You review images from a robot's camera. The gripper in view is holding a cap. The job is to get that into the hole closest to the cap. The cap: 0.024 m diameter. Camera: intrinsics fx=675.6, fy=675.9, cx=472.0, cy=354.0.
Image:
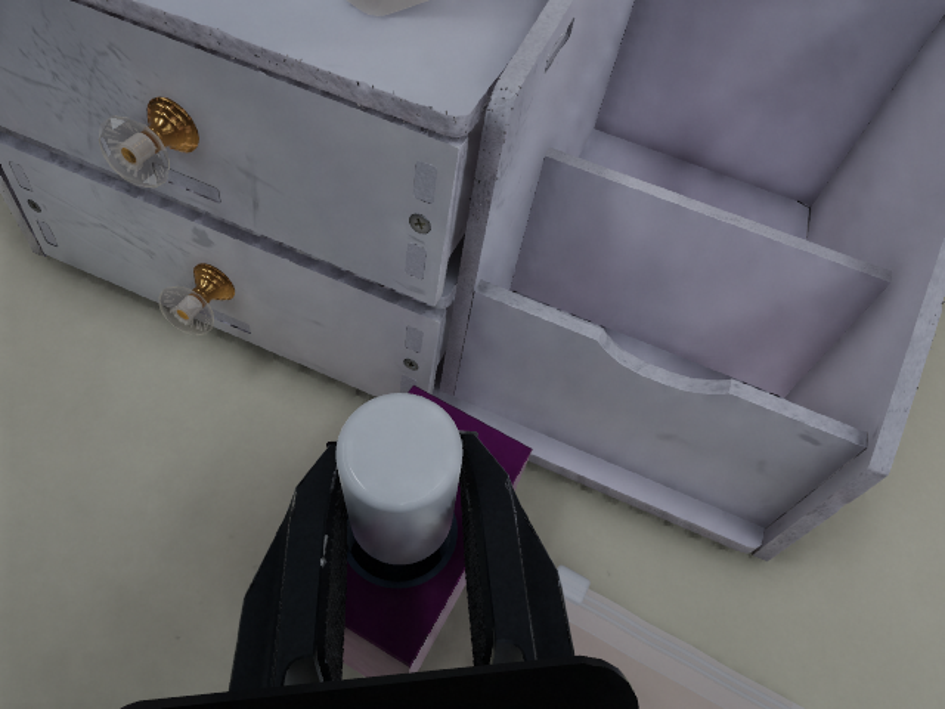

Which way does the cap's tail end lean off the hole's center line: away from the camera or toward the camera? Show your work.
If it were straight, the cap would be seen about 23° from end-on
It's seen about 16° from end-on
Its tail end leans 23 - 16 = 7° toward the camera, so its leading end points away from the camera
=> toward

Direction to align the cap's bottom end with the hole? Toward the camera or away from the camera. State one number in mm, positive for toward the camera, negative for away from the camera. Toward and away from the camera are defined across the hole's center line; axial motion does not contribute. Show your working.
Leading end at [401, 512], hole at [399, 529]
Gap along the axis ≈ 7.5 mm
Pushed straight in, it lands at [400, 525]
Its miss has a component of 4.1 px away from the camera
Scale that way ≈ 3.95 px/mm
Offset = 4.1 / 3.95 = 1.0 mm
=> 1.0

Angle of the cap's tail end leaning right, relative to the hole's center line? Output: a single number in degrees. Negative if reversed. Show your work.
Leading end at [401, 512]
30 mm back along its center line: [400, 469]
If it were straight, that would be at [408, 452]
The difference has a component of 6.2 px left
At about 5.07 px/mm, that's 6.2 / 5.07 = 1.2 mm
Its tail end leans asin(1.2 / 30) = 2° that way, so its leading end points right
=> -2

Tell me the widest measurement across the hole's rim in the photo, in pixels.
105 px

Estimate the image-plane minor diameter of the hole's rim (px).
100 px

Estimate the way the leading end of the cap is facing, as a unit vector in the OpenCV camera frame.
[-0.08, 0.49, 0.87]
